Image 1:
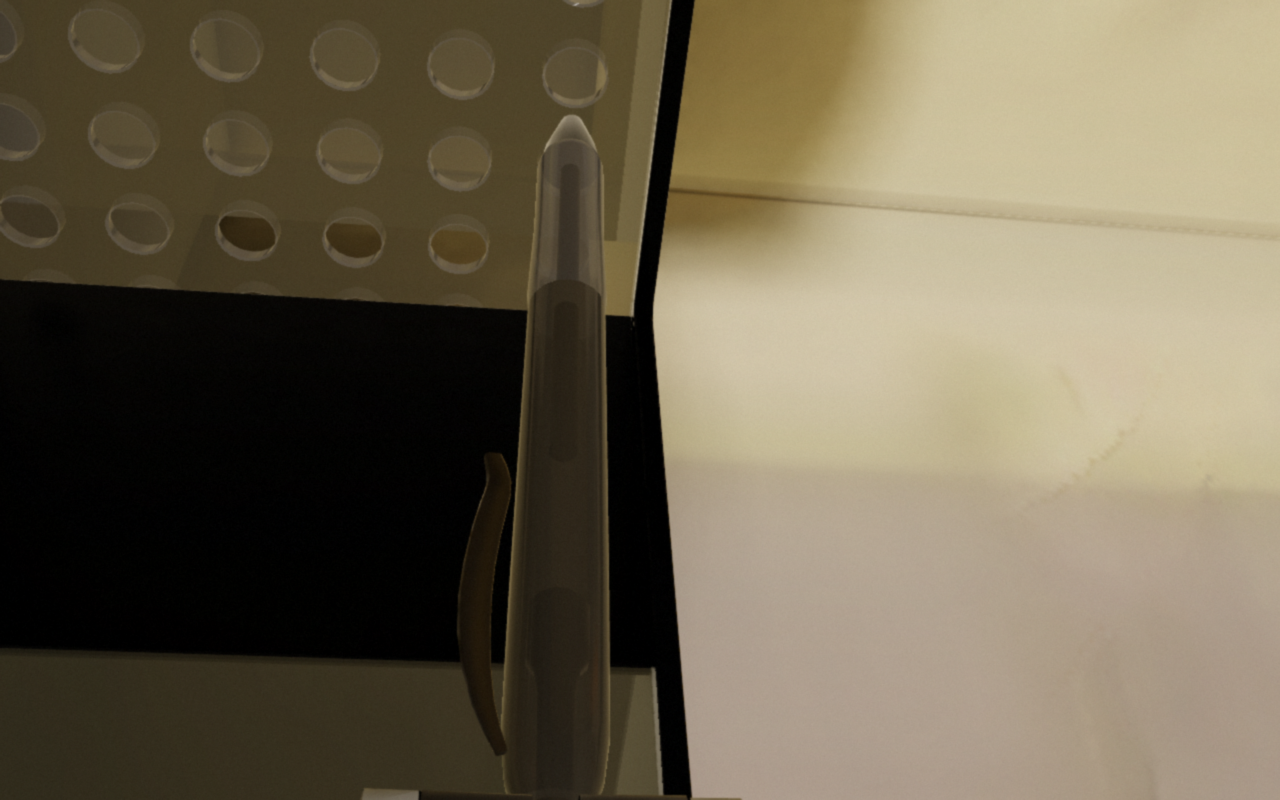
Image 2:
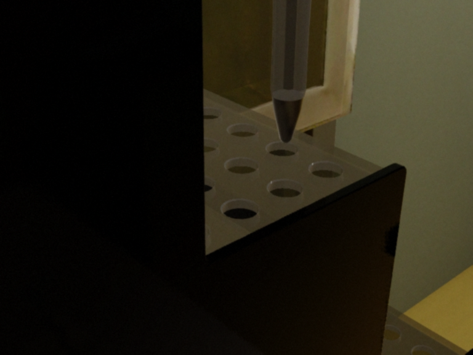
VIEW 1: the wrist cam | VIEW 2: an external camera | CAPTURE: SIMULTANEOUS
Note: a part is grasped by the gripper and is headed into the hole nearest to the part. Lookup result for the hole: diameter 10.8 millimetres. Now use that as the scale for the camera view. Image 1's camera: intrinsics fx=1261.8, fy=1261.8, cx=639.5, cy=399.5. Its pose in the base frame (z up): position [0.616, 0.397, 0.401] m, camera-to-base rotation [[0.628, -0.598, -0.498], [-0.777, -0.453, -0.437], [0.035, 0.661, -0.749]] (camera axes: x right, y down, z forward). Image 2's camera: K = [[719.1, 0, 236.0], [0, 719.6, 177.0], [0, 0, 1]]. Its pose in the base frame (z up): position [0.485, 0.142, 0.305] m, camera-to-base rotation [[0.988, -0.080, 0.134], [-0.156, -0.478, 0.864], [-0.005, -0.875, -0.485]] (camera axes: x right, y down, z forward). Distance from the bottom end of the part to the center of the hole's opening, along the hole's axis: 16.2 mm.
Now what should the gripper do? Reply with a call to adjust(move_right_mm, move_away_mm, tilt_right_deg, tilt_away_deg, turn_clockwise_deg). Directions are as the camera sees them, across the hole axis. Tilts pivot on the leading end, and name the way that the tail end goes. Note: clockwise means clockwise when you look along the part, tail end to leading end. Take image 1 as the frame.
adjust(0.6, 0.1, 0, 2, 0)
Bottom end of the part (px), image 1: (571, 121)
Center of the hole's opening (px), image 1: (575, 77)
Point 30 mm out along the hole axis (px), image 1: (574, 164)
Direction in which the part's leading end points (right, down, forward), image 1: [-0.03, -0.64, 0.77]
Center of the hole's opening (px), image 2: (285, 188)
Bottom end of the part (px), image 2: (285, 141)
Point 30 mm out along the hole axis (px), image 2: (288, 99)
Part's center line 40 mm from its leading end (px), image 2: (291, 10)
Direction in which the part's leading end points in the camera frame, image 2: [-0.01, 0.89, 0.46]
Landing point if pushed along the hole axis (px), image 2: (284, 187)
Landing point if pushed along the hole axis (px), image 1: (572, 77)
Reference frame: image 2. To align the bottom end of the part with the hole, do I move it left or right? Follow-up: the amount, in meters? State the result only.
0.000 m
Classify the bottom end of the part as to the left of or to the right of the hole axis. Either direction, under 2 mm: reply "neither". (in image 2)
neither
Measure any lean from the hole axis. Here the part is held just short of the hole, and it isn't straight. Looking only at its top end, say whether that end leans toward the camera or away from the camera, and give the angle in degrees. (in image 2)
Away from the camera, 2°
